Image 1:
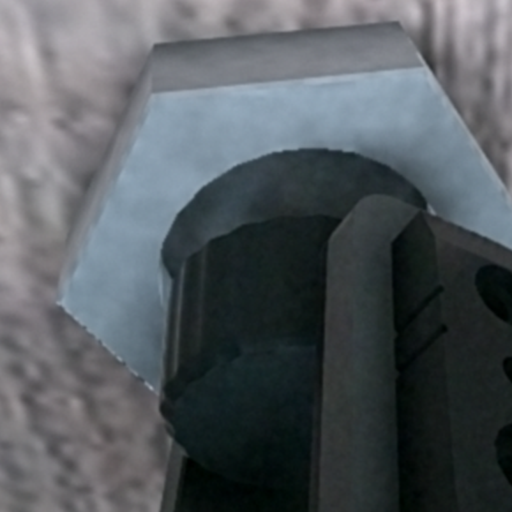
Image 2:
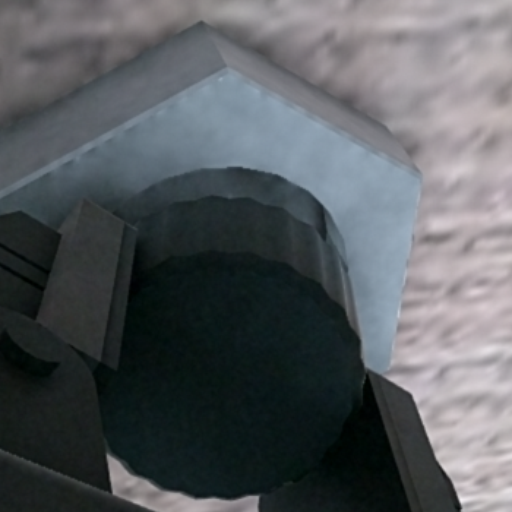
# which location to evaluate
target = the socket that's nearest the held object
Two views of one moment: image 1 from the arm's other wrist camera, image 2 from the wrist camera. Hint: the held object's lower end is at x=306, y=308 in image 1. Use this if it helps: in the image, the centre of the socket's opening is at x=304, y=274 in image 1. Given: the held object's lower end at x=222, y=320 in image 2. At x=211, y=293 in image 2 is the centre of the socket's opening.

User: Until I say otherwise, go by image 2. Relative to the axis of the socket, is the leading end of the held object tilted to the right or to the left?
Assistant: Right
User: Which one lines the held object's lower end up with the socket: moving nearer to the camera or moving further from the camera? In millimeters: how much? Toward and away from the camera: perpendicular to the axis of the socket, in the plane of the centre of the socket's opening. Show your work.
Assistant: Image 2: leading end at x=222, y=320, socket at x=211, y=293
Image 1: leading end at x=306, y=308, socket at x=304, y=274
Let g be the gap along the axis, d the offset away from image 2's camera, and s the offset to the right in image 2
s ≈ 0.0 mm
In image 2 it looks 3.3 mm out along the axis: 0.59 g + 0.81 d = 3.3
In image 1 it looks 3.9 mm out along the axis: 0.6 g - 0.21 d - 0.77 s = 3.9
Solving: g = 6.3 mm, d = -0.5 mm
Answer: Further, 0.5 mm
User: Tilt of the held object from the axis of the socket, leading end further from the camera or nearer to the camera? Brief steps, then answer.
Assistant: If it were straight, the held object would be seen about 38° from end-on
It's seen about 28° from end-on
Its back end leans 38 - 28 = 10° nearer to the camera, so its leading end points further from the camera
Answer: Further
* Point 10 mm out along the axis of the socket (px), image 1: x=314, y=327
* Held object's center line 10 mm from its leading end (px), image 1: x=307, y=382
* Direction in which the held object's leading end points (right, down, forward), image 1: [-0.04, -0.70, 0.71]
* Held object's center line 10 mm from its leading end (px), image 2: x=221, y=363
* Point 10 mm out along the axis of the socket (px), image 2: x=230, y=341
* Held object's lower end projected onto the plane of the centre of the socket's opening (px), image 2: x=210, y=290
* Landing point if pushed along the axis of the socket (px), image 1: x=300, y=276
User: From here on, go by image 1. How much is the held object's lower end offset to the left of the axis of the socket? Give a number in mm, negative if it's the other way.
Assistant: 0.5
